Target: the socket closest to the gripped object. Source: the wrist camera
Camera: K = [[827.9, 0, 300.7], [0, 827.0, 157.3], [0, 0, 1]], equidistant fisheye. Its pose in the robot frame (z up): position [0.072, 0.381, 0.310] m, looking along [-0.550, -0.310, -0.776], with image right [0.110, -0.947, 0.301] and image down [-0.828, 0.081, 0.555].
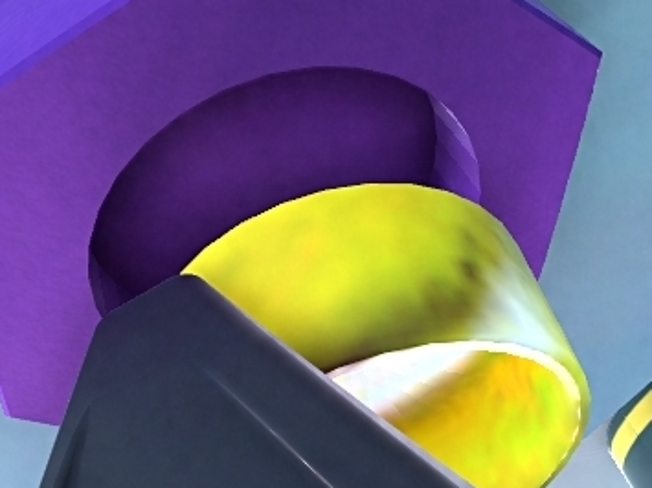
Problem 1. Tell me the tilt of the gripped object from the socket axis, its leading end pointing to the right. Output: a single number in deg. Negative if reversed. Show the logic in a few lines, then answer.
Leading end at (341, 335)
10 mm back along its center line: (368, 412)
If it were straight, that would be at (377, 411)
The difference has a component of 9.0 px to the left
At about 11.03 px/mm, that's 9.0 / 11.03 = 0.8 mm
Its rear end leans asin(0.8 / 10) = 5° that way, so its leading end points to the right
Final answer: 5
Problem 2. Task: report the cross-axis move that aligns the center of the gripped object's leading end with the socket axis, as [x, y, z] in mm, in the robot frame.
[6.8, 3.7, 0.0]
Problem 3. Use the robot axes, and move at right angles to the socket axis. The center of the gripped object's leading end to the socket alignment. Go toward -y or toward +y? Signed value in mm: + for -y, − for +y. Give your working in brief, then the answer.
Move to the right ≈ -0.5 mm, along [0.42, -0.91, 0.00]
Move away from the viewer ≈ -7.7 mm, along [-0.91, -0.42, 0.00]
y: -0.5 × -0.91 + -7.7 × -0.42 = 3.7 mm
Final answer: -3.7
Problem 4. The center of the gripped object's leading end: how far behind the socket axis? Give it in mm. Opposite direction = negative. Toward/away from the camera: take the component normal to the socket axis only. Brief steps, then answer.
Leading end at (341, 335), socket at (295, 249)
Gap along the axis ≈ 5.8 mm
Pushed straight in, it lands at (322, 295)
Its miss has a component of 53.0 px away from the viewer
Scale that way ≈ 6.84 px/mm
Offset = 53.0 / 6.84 = 7.7 mm
Final answer: 7.7
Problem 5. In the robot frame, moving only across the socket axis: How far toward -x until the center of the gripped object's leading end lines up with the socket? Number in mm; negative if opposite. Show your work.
Move to the right ≈ -0.5 mm, along [0.42, -0.91, 0.00]
Move away from the viewer ≈ -7.7 mm, along [-0.91, -0.42, 0.00]
x: -0.5 × 0.42 + -7.7 × -0.91 = 6.8 mm
Final answer: -6.8
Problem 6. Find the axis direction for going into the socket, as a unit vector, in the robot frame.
[0.00, 0.00, -1.00]
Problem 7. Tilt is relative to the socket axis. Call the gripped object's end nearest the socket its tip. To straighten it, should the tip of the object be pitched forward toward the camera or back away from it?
The tip should be pitched forward toward the camera.
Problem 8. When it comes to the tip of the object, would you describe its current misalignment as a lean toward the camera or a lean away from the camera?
Away
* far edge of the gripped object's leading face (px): (386, 432)
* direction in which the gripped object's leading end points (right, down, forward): [-0.22, -0.56, 0.80]
